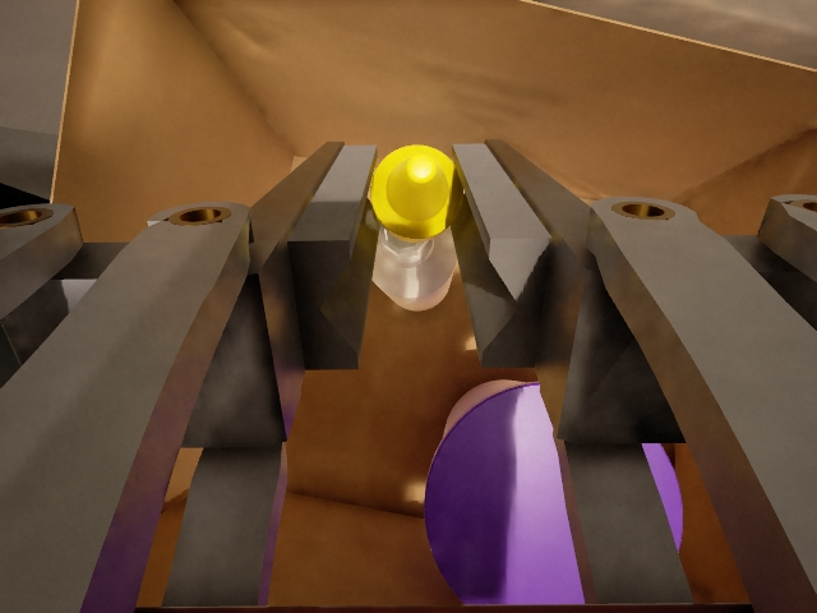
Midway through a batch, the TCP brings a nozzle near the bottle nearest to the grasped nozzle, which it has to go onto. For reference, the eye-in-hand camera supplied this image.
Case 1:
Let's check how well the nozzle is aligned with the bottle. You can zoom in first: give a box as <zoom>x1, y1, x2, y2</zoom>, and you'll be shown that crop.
<zoom>330, 50, 530, 250</zoom>
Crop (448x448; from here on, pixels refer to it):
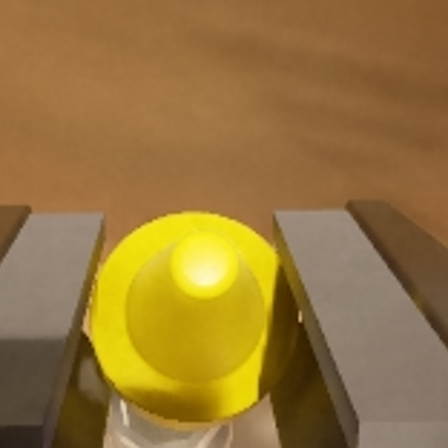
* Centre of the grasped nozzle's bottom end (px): (190, 336)
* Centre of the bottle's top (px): (164, 399)
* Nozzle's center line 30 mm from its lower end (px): (202, 273)
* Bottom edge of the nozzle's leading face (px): (190, 431)
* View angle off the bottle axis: 13.1°
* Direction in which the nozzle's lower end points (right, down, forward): [-0.02, -0.05, 1.00]
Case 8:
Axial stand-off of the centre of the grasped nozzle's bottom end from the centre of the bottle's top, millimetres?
Hard to tell when looking along the axis: roughly 28 to 44 mm. A look from the side would settle it.
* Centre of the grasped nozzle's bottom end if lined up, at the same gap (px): (144, 333)
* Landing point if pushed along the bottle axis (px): (200, 401)
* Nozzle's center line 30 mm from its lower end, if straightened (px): (174, 230)
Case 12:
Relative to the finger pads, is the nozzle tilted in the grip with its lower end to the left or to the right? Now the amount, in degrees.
Left, 1.2°
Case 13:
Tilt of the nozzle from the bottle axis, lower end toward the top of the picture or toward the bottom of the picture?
Up
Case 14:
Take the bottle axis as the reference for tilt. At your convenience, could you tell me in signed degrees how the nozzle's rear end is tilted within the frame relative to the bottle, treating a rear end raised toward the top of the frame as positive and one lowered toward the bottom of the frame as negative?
-6.5°
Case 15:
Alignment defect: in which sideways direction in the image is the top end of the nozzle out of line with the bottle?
Right
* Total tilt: 7.7°
